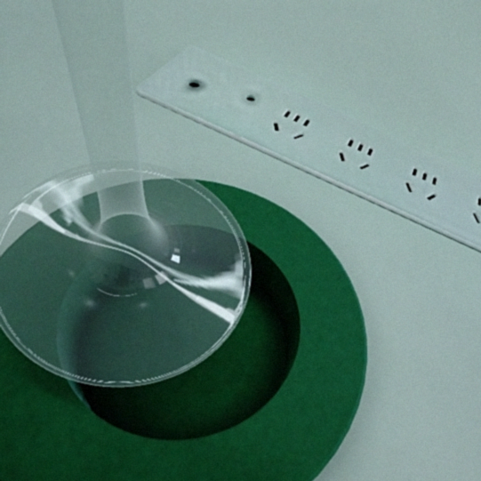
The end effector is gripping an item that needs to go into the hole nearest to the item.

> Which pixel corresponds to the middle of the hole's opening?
[187, 315]

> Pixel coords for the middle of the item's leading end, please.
[133, 265]

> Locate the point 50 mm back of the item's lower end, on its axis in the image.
[114, 142]

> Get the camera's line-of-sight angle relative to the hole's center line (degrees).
26 deg

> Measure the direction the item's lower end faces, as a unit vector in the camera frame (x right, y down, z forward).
[-0.30, 0.36, 0.88]

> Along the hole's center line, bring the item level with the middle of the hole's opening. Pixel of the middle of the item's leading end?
[139, 290]

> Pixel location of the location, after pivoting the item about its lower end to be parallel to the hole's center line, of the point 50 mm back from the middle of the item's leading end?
[95, 106]

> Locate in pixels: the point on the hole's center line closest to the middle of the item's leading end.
[187, 292]

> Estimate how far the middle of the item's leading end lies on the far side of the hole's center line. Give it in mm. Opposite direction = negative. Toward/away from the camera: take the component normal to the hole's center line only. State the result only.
11.1

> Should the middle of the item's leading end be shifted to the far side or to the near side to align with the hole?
Near side

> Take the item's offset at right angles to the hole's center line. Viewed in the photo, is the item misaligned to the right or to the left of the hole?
Left

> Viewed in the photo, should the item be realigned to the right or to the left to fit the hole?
Right

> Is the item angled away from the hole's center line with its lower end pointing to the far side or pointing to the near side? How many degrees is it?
Far side, 10 deg

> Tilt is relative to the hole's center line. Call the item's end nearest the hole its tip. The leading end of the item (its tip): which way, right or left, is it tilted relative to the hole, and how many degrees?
Left, 3°

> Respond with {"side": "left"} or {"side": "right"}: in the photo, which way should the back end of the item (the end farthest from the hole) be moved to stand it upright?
{"side": "left"}
